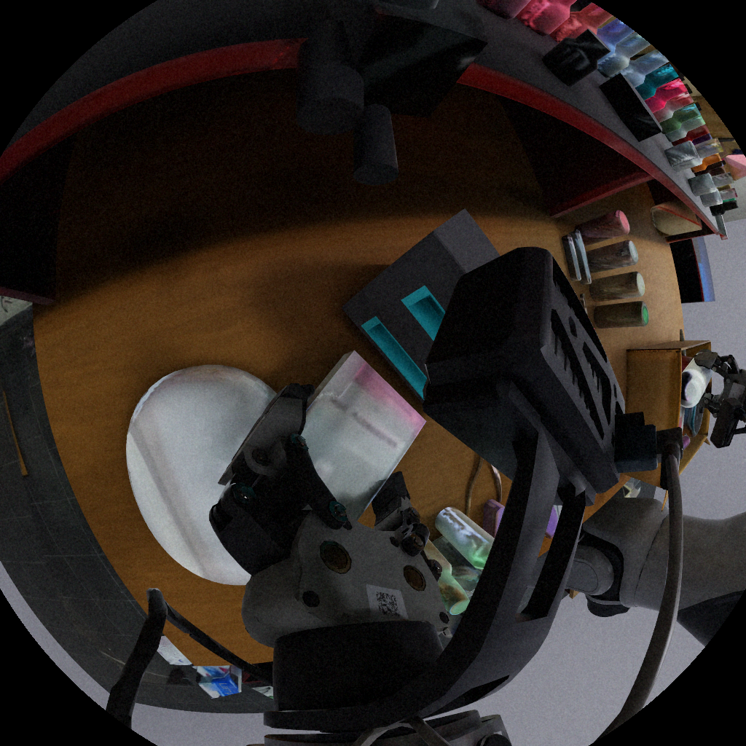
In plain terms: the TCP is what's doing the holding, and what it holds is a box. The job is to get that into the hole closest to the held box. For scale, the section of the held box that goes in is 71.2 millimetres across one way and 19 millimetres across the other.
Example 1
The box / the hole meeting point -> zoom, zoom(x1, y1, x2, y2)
zoom(290, 310, 540, 560)
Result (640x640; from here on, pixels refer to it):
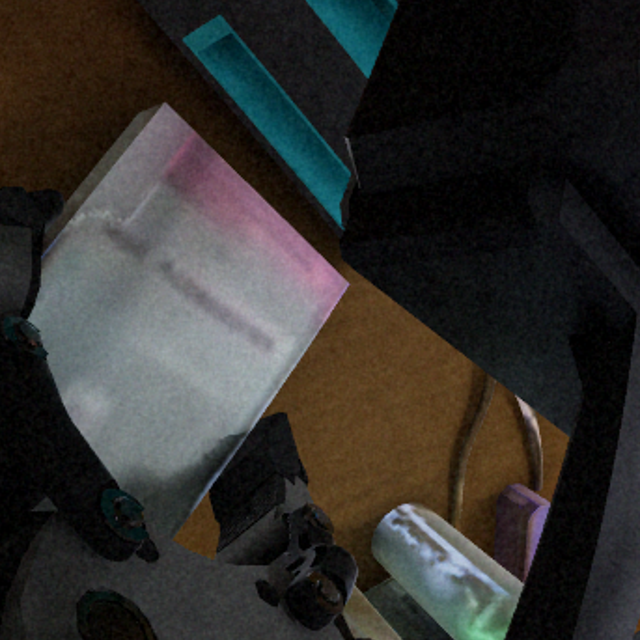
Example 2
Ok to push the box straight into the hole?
Not yet. Swing the box's tail end 3° to the left and 6° toward the viewer, pivoting on its leading end. Move the box 1.9 mm toward the viewer. Then slide it straight in.
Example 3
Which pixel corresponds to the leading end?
[245, 199]
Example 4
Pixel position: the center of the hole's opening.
[296, 141]
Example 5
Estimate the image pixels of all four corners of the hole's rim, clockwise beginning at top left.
[196, 52], [231, 32], [392, 230], [350, 234]
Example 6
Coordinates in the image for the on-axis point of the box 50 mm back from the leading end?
[130, 349]
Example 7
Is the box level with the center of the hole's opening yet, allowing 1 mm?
No
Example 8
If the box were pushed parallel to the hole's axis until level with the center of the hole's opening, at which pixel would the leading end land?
[293, 144]
